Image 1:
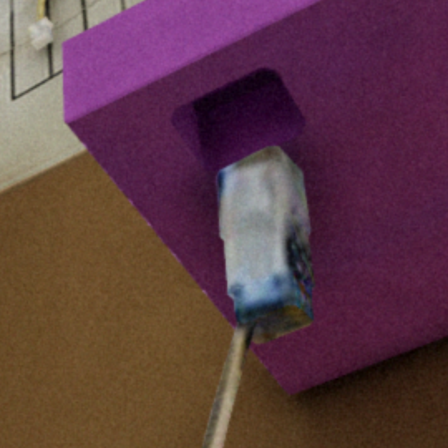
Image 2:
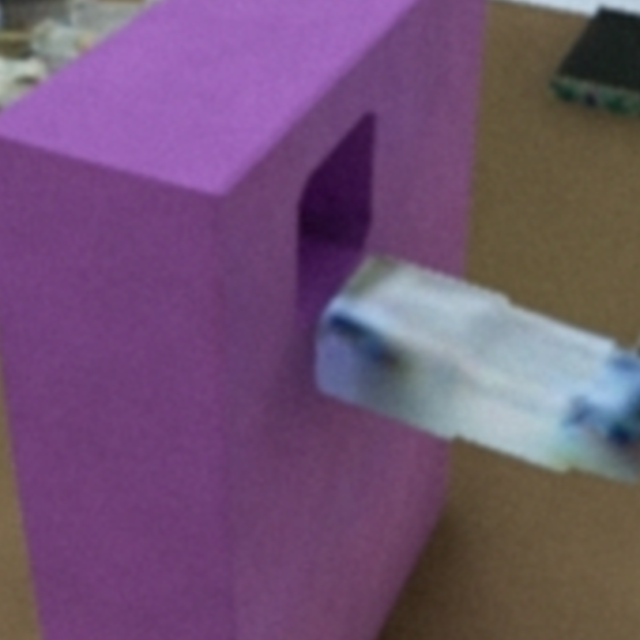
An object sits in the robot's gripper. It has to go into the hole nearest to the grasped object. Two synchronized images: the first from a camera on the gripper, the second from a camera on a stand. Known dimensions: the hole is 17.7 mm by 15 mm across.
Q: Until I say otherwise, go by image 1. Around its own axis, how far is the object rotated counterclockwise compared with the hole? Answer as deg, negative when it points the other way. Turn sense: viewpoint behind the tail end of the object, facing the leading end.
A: 8
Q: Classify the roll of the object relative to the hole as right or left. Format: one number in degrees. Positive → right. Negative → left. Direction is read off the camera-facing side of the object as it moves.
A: -8
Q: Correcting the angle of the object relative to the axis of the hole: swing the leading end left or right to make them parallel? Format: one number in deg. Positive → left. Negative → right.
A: 3
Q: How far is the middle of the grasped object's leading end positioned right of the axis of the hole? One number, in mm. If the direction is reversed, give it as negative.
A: 1.4
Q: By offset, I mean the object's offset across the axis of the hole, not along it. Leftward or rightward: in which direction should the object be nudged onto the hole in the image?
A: Leftward
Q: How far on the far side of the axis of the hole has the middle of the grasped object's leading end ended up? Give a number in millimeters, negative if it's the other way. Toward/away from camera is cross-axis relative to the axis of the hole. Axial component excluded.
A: 9.5
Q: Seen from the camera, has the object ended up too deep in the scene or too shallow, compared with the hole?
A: Too deep
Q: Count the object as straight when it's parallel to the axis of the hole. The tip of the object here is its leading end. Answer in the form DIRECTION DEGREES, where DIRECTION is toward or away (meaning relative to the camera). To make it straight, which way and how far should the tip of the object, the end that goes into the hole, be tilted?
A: away 3
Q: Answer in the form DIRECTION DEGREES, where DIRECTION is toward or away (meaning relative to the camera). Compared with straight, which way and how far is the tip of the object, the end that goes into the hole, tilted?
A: toward 3
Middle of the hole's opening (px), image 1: (238, 121)
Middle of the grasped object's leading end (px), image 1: (258, 170)
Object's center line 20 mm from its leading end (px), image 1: (272, 269)
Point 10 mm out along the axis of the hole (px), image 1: (248, 165)
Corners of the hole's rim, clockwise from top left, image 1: (164, 113), (271, 62), (311, 129), (209, 176)
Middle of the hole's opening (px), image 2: (337, 217)
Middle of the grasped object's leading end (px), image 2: (342, 319)
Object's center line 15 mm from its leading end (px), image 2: (501, 370)
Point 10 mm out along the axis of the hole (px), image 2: (447, 242)
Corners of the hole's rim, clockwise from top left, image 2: (377, 99), (370, 241), (295, 341), (297, 187)
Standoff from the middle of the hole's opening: 1.3 mm
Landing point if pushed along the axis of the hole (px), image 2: (328, 315)
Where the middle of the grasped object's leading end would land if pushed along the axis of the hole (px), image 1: (257, 165)
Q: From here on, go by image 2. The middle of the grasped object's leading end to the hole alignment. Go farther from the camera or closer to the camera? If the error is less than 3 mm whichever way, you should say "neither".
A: Closer
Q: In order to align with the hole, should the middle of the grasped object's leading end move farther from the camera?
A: No
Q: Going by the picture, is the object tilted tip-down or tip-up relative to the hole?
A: tip-up
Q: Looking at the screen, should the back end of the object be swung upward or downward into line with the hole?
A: upward
